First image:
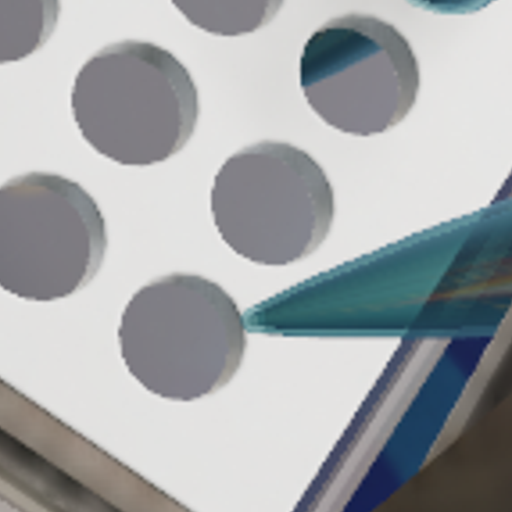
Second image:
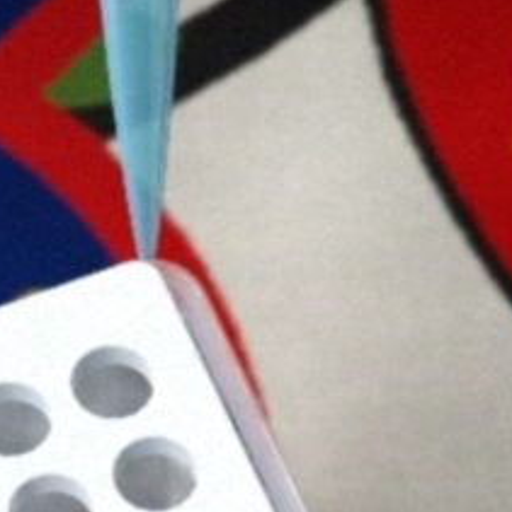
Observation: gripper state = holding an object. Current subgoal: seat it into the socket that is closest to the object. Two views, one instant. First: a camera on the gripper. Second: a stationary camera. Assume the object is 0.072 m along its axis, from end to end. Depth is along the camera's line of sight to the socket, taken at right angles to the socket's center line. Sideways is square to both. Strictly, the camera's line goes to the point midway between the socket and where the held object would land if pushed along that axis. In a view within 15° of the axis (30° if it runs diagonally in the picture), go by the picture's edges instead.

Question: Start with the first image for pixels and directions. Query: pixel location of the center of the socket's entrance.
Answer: (182, 336)

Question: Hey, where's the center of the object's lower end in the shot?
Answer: (253, 320)

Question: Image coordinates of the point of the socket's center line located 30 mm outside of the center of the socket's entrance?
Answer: (332, 258)

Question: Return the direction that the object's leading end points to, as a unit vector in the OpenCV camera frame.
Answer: [-0.48, 0.09, 0.87]

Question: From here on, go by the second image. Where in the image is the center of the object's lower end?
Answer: (147, 256)

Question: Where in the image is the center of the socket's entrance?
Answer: (113, 381)

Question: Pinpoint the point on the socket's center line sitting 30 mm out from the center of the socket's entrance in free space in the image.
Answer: (112, 221)

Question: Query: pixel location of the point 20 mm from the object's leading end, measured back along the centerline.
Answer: (143, 121)

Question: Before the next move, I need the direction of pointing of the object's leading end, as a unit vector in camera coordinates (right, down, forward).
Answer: [-0.01, 0.56, 0.83]

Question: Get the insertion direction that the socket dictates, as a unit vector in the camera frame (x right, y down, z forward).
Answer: [-0.03, 0.47, 0.88]

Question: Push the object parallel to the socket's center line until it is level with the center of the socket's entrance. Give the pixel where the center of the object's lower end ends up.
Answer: (146, 374)

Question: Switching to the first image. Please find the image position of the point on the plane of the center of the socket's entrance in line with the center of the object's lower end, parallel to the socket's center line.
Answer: (148, 373)

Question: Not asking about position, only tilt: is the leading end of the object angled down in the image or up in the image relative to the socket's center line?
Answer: Up

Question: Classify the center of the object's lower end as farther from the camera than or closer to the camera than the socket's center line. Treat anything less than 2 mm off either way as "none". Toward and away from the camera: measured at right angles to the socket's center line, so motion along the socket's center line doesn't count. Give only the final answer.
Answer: Closer

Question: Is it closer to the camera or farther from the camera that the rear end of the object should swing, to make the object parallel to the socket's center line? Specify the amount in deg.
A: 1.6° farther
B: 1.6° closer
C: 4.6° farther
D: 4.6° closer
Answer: B

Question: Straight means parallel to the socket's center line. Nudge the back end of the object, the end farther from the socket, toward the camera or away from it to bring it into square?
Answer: Toward the camera

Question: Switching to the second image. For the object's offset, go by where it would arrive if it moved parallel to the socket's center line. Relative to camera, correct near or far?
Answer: Near

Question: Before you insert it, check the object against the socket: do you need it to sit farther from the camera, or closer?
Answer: Closer

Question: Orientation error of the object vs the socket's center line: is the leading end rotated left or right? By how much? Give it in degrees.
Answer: 1.0° right
